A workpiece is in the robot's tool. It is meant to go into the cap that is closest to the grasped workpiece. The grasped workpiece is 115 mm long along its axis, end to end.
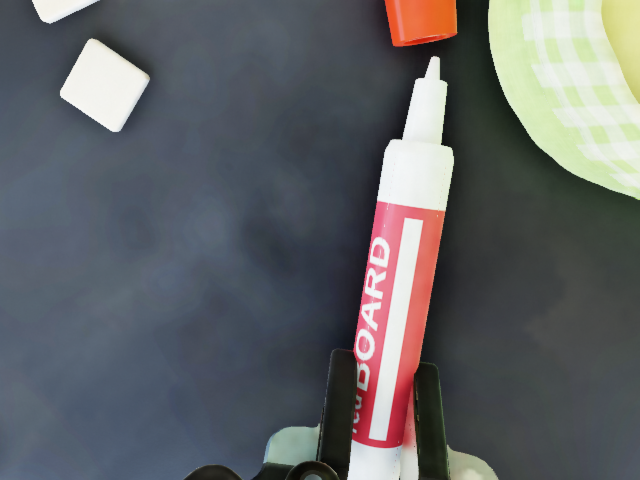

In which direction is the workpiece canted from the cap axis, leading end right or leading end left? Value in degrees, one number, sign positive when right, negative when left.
16
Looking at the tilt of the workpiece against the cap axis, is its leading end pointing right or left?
Right
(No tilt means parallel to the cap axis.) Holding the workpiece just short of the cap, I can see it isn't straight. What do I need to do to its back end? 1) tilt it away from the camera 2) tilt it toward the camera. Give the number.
1
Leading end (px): (435, 57)
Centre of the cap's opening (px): (424, 39)
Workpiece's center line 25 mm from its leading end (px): (419, 155)
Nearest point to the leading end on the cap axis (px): (426, 58)
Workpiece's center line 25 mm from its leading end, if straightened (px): (446, 154)
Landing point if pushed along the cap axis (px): (433, 38)
